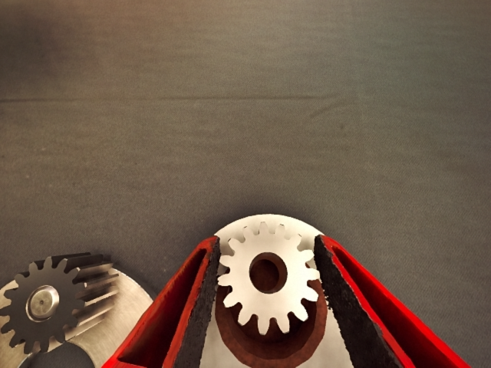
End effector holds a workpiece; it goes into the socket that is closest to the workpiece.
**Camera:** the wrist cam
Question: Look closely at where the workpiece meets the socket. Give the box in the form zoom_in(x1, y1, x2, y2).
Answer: zoom_in(110, 78, 400, 368)
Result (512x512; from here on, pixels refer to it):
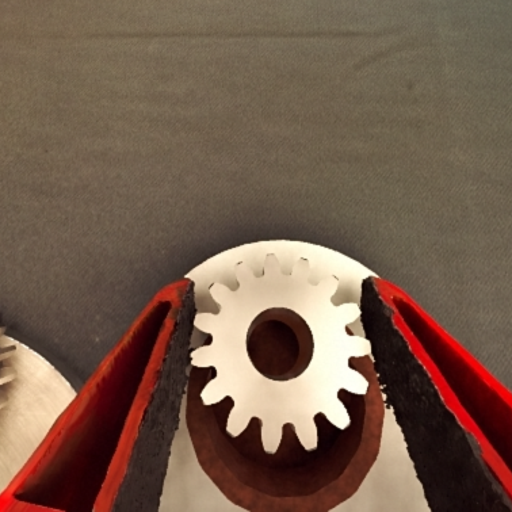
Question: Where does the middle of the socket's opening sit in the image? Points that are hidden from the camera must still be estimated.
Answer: (283, 403)
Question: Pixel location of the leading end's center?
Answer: (273, 347)
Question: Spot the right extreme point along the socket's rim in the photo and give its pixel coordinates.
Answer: (365, 403)
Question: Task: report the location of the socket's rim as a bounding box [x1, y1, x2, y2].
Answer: [204, 318, 365, 497]
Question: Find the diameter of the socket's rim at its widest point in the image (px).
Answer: 180 px
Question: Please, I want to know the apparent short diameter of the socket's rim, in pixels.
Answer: 160 px
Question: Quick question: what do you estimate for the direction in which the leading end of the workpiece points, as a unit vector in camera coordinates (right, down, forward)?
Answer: [0.03, 0.45, 0.89]
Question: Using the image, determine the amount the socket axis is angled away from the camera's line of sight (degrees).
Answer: 18°
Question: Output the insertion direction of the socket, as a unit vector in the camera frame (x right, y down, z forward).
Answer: [0.03, 0.24, 0.97]
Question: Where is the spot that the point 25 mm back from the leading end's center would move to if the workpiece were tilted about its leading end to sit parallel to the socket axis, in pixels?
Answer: (280, 368)
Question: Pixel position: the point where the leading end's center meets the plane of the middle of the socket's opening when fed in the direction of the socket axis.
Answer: (272, 343)
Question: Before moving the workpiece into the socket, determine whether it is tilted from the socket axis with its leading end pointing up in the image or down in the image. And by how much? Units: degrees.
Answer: Down, 13°
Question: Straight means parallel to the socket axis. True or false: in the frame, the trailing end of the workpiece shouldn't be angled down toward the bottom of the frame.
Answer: False
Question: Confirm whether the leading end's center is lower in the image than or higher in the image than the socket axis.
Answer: Higher
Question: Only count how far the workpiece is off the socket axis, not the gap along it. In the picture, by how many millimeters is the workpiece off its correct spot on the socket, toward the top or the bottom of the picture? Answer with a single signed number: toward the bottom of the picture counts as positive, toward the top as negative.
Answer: -16.5 mm
